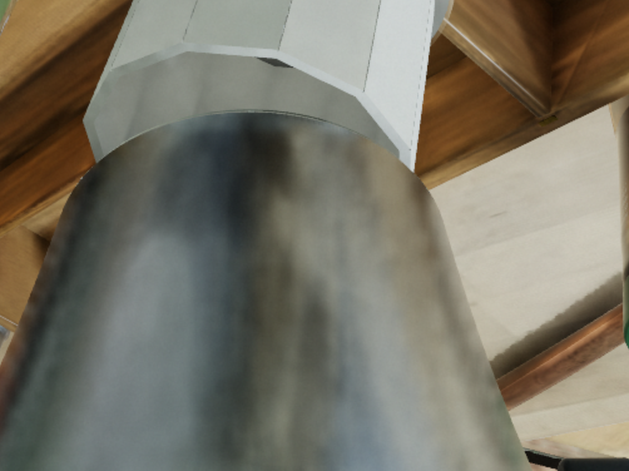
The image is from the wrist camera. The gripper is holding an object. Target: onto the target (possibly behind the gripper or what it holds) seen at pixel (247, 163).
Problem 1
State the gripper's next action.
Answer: Swing the object's back end 8.5 degrees to the left and 11.7 degrees away from the viewer, pivoting on its leading end. Shift the object 3.8 mm to the left and 5.1 mm toward the viewer. Then slide it straight on.

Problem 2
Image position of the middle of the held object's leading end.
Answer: (254, 258)

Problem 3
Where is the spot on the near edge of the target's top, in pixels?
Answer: (274, 50)

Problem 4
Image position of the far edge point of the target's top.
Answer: (226, 252)

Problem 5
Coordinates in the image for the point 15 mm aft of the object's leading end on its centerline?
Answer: (251, 354)

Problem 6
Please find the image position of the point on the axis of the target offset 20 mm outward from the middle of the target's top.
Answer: (212, 296)

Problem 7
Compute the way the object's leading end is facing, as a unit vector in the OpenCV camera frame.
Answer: [-0.04, -0.62, 0.78]

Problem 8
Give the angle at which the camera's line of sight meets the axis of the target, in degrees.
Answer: 52.3

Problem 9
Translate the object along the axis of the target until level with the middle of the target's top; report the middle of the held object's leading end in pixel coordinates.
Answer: (270, 193)
